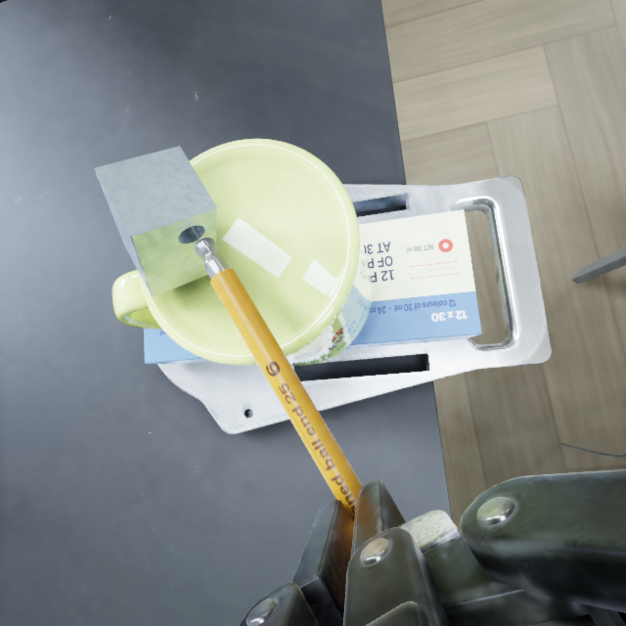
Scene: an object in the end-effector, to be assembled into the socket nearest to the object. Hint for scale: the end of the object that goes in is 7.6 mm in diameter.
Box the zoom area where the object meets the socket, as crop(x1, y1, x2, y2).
crop(140, 220, 260, 340)
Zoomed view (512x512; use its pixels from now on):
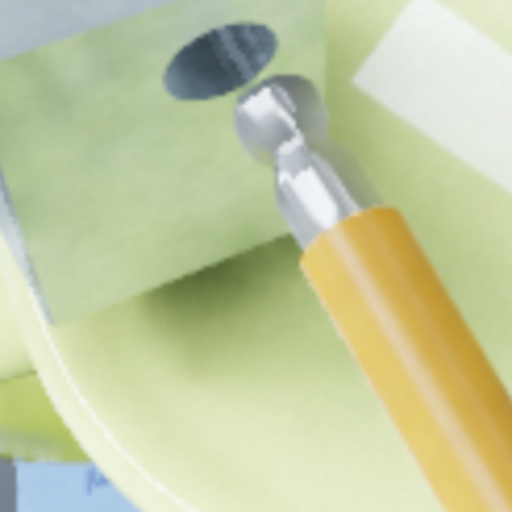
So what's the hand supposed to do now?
Swing the object's rear end 5° to the near side, pivoting on its leading end. Shift the object 1.5 mm left. Then push it straight in.
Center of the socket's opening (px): (221, 62)
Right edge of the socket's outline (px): (275, 34)
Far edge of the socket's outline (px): (237, 89)
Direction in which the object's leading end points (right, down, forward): [-0.52, -0.85, 0.13]
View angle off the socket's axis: 60°
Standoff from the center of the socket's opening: 3.4 mm
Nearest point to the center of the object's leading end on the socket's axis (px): (244, 102)
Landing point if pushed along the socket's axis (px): (242, 53)
